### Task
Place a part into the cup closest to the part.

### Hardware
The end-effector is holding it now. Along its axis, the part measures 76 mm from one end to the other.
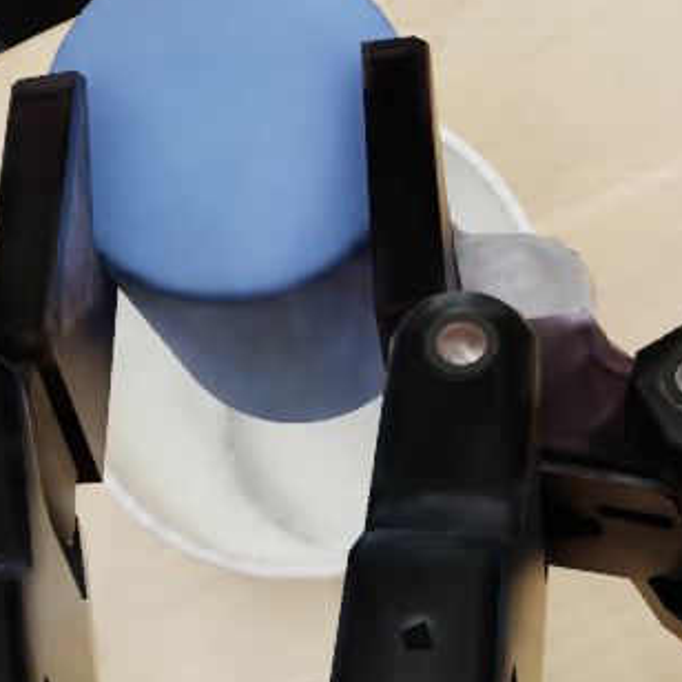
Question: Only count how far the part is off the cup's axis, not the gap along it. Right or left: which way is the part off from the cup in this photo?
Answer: It's off to the right.

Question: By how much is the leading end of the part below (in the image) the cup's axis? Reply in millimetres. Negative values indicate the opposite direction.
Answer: 1.6

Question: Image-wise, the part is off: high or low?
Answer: Low

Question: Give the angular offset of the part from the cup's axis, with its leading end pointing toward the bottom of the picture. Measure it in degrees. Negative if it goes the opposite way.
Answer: 1
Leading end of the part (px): [298, 288]
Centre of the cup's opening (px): [299, 327]
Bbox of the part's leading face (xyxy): [162, 157, 436, 425]
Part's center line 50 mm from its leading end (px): [255, 187]
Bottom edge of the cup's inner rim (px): [299, 567]
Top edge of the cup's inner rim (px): [300, 100]
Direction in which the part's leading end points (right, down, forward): [0.09, 0.24, 0.97]

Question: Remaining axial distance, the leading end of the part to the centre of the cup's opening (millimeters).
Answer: Hard to tell when looking along the axis: about 30 to 61 mm. A look from the side would settle it.
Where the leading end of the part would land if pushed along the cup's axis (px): [333, 336]
